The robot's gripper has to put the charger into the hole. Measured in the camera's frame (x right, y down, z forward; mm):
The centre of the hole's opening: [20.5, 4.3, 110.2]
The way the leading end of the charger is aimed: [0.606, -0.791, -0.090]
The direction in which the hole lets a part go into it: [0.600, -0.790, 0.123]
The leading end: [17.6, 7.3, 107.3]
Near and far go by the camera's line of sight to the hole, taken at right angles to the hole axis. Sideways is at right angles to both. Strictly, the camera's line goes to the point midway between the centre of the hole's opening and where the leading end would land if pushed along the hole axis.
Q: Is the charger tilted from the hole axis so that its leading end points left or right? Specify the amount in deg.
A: 2° right
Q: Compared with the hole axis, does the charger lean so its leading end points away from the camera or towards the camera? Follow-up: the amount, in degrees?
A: 12° towards
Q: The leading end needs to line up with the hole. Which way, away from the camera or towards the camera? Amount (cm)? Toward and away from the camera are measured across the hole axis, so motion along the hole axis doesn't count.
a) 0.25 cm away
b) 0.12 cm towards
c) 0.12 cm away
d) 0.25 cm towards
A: a
